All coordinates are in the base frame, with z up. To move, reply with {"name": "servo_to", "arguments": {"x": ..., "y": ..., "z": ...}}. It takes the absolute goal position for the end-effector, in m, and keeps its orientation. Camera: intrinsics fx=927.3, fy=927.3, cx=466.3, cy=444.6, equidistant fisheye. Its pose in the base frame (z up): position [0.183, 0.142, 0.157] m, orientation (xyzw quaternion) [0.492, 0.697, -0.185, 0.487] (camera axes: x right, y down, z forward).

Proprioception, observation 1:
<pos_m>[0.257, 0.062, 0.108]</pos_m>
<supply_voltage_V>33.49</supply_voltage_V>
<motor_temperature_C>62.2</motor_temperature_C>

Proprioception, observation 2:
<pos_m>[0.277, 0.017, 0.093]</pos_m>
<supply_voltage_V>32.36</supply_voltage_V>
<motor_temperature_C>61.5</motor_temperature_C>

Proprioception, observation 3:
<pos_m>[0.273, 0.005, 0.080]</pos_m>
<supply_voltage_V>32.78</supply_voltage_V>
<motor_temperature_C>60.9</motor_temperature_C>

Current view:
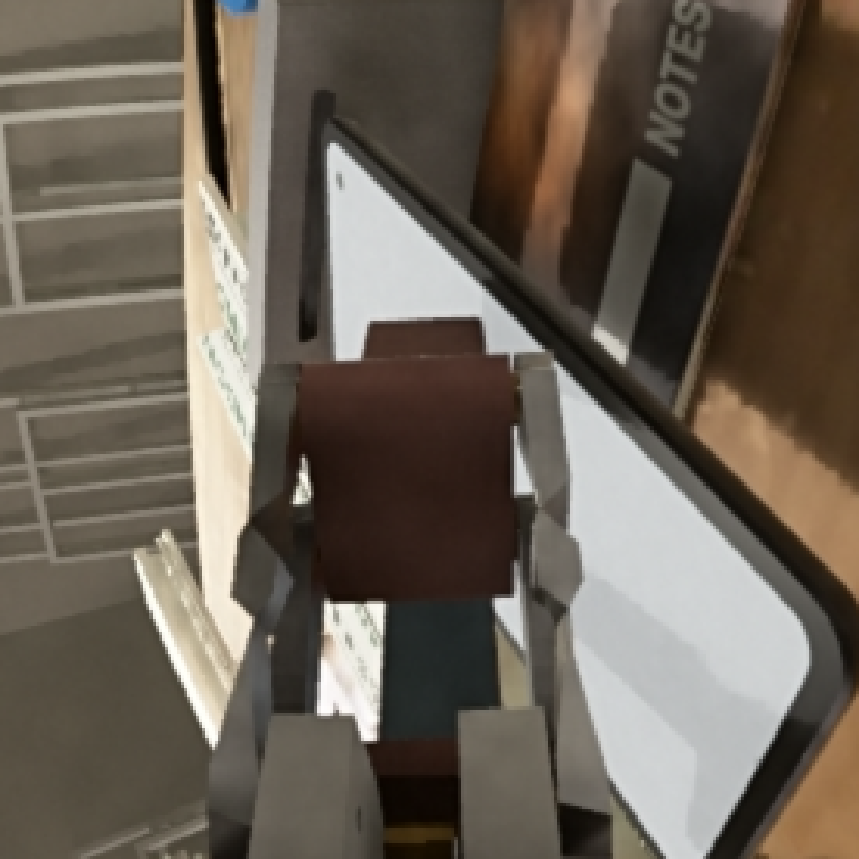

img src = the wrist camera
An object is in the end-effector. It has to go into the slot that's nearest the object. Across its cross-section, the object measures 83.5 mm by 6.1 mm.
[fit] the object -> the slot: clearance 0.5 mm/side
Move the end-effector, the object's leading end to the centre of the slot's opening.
{"name": "servo_to", "arguments": {"x": 0.272, "y": -0.016, "z": 0.078}}
